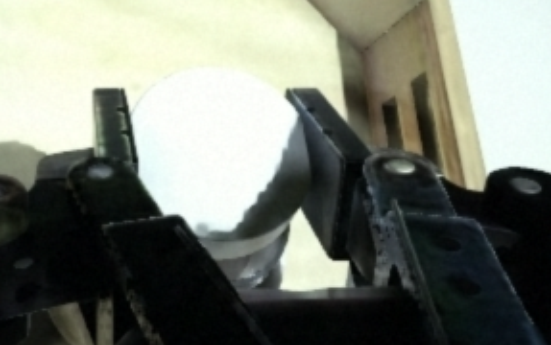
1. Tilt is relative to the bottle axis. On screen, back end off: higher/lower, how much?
Higher, 5°

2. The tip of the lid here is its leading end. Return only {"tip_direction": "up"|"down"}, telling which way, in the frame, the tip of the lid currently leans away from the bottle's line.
{"tip_direction": "down"}

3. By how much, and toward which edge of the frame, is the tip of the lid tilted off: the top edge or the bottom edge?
5° toward the bottom edge

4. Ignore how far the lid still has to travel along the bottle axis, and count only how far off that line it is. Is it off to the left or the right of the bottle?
left

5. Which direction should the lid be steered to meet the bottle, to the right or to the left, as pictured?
It should be steered to the right.

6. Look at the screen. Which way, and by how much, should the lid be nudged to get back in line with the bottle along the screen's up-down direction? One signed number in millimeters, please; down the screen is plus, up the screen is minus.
+6.7 mm

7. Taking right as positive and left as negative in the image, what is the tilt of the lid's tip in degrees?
10°

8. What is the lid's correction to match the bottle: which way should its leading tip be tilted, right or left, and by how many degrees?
Left, 10 degrees

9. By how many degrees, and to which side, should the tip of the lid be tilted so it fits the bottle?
10° to the left
